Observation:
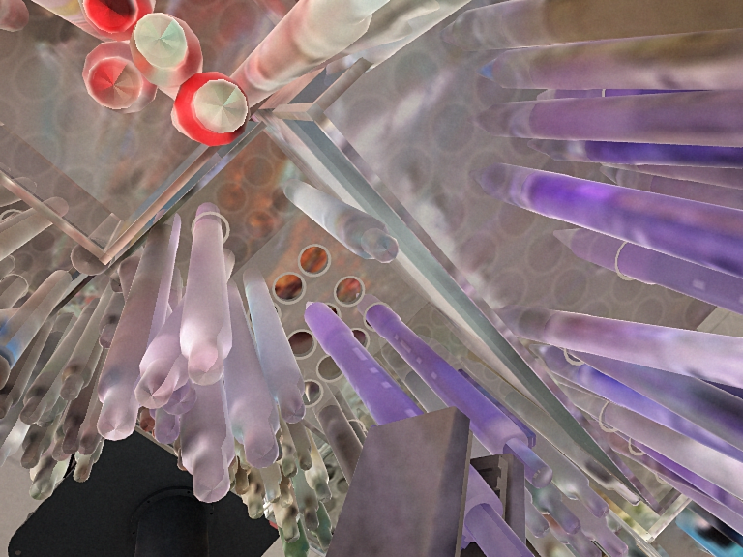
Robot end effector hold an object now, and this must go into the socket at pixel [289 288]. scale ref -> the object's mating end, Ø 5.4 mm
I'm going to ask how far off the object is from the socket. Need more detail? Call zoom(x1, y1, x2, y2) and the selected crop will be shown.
zoom(240, 250, 350, 360)
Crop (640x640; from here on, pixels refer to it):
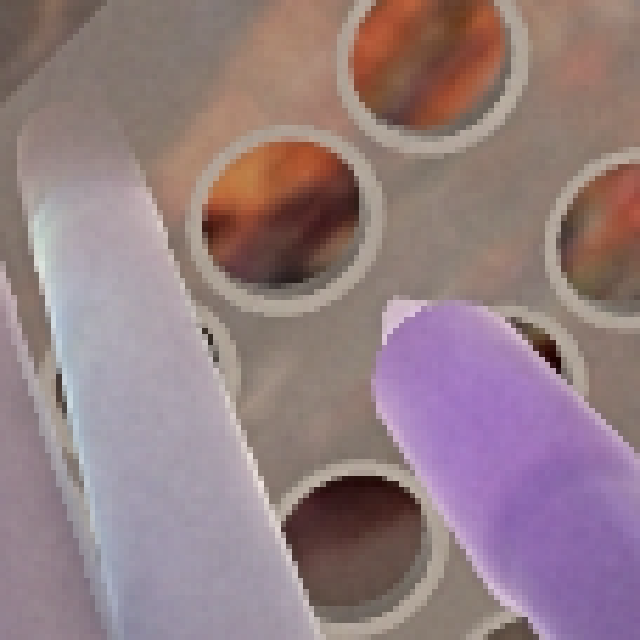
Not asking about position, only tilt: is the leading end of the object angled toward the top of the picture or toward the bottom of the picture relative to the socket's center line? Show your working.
Leading end at (394, 307)
50 mm back along its center line: (600, 568)
If it were straight, that would be at (586, 603)
The difference has a component of 33.0 px toward the top of the picture
At about 16.69 px/mm, that's 33.0 / 16.69 = 2.0 mm
Its tail end leans asin(2.0 / 50) = 2° that way, so its leading end points toward the bottom of the picture
Final answer: Down
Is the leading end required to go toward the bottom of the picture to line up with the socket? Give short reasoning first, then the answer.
Leading end at (394, 307), socket at (286, 221)
Gap along the axis ≈ 1.4 mm
Pushed straight in, it lands at (390, 301)
Its miss has a component of 90.9 px toward the bottom of the picture
Scale that way ≈ 13.66 px/mm
Offset = 90.9 / 13.66 = 6.7 mm
Final answer: No
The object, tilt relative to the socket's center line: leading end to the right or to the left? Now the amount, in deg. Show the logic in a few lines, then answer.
Leading end at (394, 307)
50 mm back along its center line: (600, 568)
If it were straight, that would be at (586, 603)
The difference has a component of 14.4 px to the right
At about 17.63 px/mm, that's 14.4 / 17.63 = 0.8 mm
Its tail end leans asin(0.8 / 50) = 1° that way, so its leading end points to the left
Final answer: Left, 1 degree
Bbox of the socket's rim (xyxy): [203, 140, 368, 300]
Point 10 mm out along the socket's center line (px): (314, 266)
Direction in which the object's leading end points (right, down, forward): [-0.34, -0.24, 0.91]
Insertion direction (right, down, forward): [-0.32, -0.28, 0.90]
